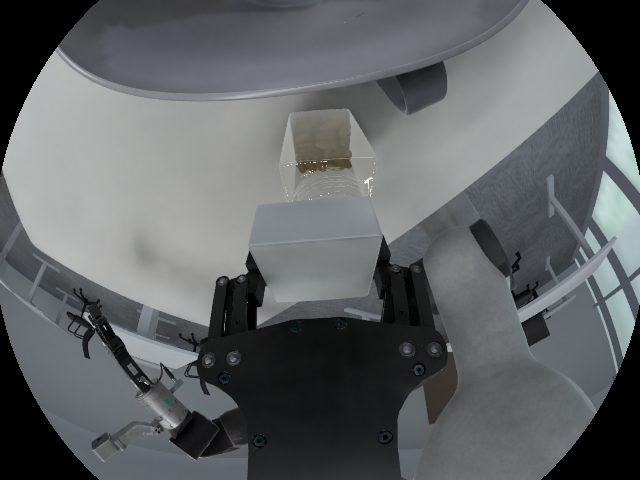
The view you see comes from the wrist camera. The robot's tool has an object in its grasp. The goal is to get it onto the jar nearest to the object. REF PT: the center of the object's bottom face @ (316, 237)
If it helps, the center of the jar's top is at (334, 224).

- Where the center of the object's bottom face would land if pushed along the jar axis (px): (316, 233)
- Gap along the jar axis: 3.2 mm
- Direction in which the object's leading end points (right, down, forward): [-0.05, -0.76, 0.65]

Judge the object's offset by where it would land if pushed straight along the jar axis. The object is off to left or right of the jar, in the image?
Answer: Left

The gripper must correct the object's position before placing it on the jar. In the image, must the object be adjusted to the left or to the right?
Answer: To the right

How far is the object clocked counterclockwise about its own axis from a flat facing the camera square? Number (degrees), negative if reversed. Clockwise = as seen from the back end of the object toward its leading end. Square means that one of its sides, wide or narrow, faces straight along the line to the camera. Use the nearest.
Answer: +2

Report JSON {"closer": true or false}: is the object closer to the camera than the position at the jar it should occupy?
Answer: {"closer": false}

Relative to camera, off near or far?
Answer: Far
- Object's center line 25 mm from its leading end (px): (318, 275)
